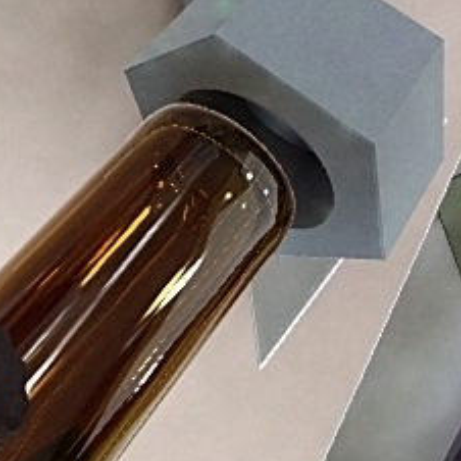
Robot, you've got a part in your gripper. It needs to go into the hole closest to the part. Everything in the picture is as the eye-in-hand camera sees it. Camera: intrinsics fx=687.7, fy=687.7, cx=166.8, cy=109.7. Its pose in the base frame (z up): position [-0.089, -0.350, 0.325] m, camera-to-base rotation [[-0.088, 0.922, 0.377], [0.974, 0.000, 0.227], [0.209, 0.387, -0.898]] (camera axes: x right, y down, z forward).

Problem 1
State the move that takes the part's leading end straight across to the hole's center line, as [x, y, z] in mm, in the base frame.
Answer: [-0.9, 3.6, 5.0]
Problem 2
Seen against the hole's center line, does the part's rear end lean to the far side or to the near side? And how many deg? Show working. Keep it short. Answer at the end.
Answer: Leading end at [226, 163]
50 mm back along its center line: [118, 288]
If it were straight, that would be at [123, 291]
The difference has a component of 1.6 px to the far side
At about 1.06 px/mm, that's 1.6 / 1.06 = 1.5 mm
Its rear end leans asin(1.5 / 50) = 2° that way, so its leading end points to the near side
Answer: Far side, 2°
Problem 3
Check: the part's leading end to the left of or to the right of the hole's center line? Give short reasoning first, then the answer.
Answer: Leading end at [226, 163], hole at [247, 162]
Gap along the axis ≈ 2.4 mm
Pushed straight in, it lands at [230, 157]
Its miss has a component of 16.0 px left
Scale that way ≈ 3.36 px/mm
Offset = 16.0 / 3.36 = 4.8 mm
Answer: Left
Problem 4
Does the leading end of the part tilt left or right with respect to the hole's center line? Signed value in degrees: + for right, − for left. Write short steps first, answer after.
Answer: Leading end at [226, 163]
50 mm back along its center line: [118, 288]
If it were straight, that would be at [123, 291]
The difference has a component of 5.7 px left
At about 3.77 px/mm, that's 5.7 / 3.77 = 1.5 mm
Its rear end leans asin(1.5 / 50) = 2° that way, so its leading end points right
Answer: 2
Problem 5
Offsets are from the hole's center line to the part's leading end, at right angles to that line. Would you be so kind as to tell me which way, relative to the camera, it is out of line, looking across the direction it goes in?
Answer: Away from the camera
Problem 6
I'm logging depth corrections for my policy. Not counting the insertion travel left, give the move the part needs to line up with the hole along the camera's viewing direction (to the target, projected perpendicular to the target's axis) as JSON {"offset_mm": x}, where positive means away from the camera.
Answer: {"offset_mm": -4.0}
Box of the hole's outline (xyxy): [170, 88, 333, 229]
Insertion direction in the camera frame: [0.59, -0.64, 0.49]
